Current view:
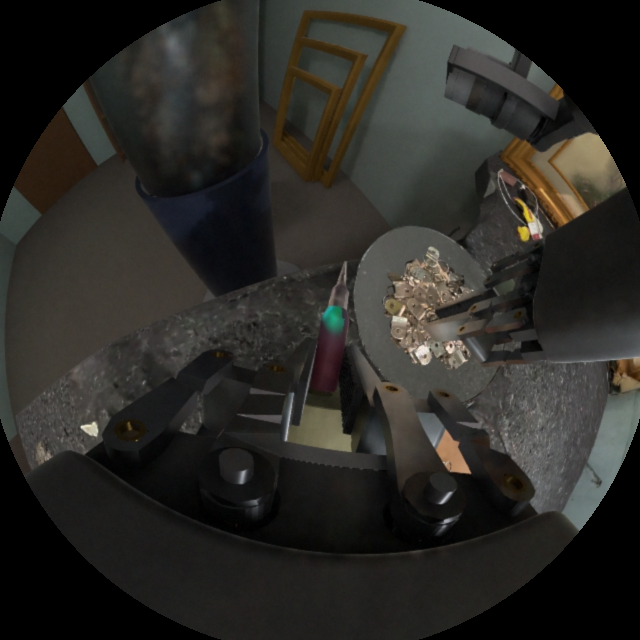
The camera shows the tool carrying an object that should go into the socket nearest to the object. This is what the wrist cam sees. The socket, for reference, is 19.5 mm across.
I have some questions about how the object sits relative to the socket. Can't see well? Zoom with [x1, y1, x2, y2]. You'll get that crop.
[240, 270, 400, 430]
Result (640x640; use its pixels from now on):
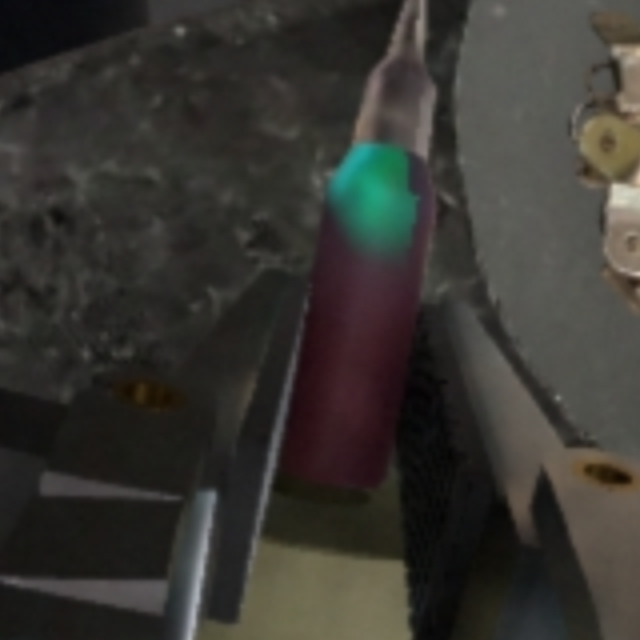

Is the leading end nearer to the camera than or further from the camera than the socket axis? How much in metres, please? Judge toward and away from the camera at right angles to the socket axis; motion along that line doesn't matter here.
Can't tell exactly from this view: probably between 0.0150 m nearer and 0.0030 m nearer. I'd look again from closer, or from another side.

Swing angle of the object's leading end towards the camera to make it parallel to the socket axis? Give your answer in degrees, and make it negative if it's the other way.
-6

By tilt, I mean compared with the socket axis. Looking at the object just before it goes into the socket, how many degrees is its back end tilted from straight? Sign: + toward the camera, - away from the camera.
-6°
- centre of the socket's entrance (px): [312, 487]
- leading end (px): [329, 478]
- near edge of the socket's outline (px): [309, 502]
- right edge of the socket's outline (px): [371, 498]
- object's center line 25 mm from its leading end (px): [359, 318]
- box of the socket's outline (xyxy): [253, 470, 371, 506]
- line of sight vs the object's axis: 83°
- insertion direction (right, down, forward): [-0.18, 0.98, -0.07]
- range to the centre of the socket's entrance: 15.4 cm
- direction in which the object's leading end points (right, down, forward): [-0.18, 0.97, -0.18]

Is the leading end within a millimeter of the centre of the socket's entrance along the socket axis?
no
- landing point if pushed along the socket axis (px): [323, 507]
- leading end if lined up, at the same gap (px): [318, 460]
